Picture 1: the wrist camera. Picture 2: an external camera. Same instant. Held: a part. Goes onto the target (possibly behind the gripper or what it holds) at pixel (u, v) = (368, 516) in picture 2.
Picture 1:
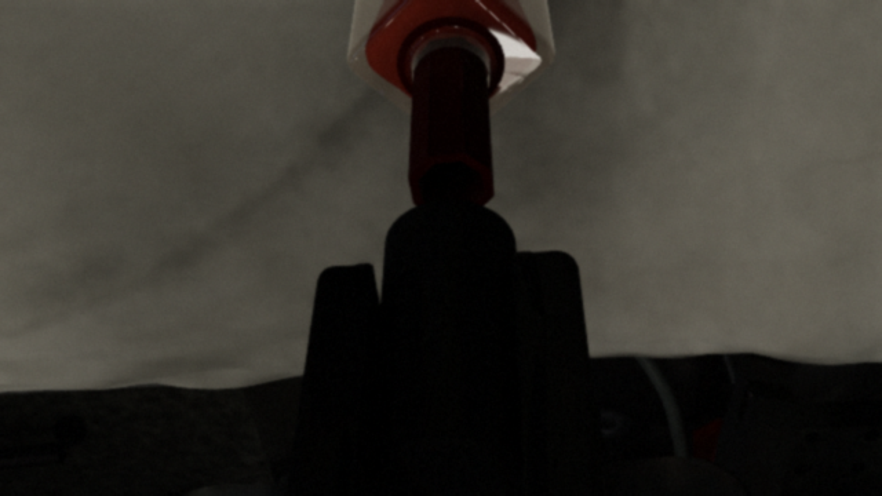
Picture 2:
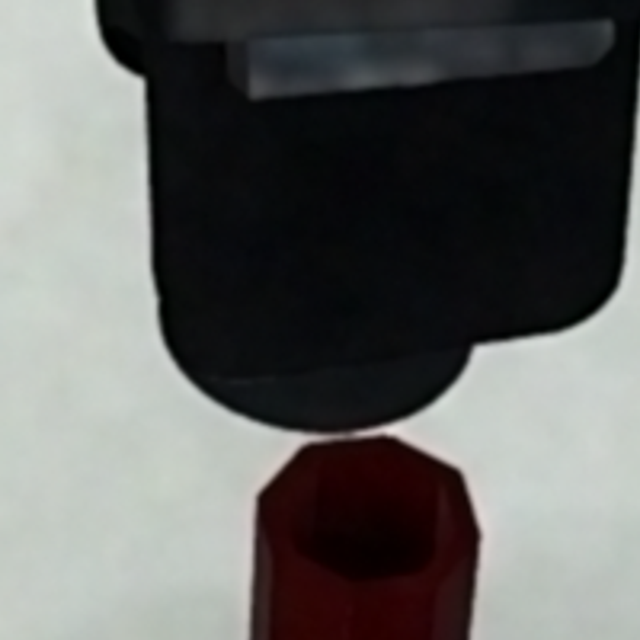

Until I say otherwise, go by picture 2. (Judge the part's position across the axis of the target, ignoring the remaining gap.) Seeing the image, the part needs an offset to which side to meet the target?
The right
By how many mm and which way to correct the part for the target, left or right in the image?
3.5 mm right
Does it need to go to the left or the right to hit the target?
right
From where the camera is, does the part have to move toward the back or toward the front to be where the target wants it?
back
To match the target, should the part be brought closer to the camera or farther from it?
Farther
